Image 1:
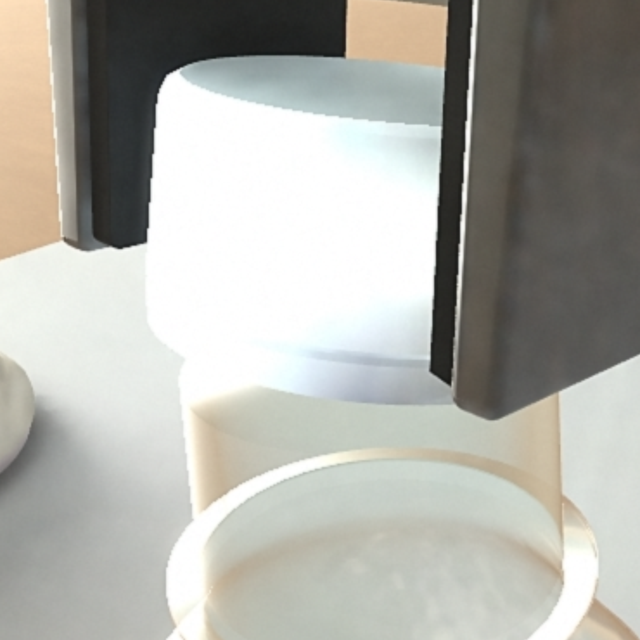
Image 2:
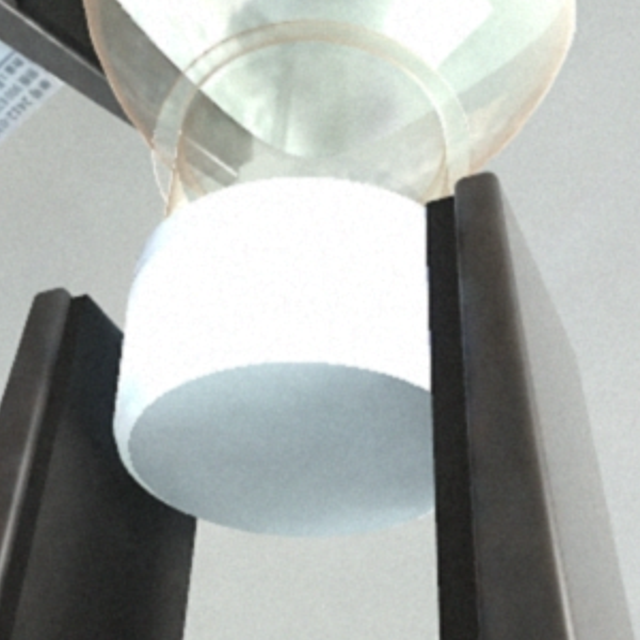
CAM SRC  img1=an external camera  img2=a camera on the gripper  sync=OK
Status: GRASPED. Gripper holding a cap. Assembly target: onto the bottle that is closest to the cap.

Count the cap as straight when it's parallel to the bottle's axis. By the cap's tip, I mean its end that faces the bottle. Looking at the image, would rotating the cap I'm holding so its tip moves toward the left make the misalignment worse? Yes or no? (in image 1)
Yes
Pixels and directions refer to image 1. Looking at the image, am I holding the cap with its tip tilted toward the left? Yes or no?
Yes
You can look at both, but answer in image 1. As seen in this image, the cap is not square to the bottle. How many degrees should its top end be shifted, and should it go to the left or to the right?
9 degrees, to the left
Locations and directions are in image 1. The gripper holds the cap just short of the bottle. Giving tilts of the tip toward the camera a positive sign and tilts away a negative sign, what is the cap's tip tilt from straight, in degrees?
+5°
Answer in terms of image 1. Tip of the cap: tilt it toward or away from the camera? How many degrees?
Away, 5°
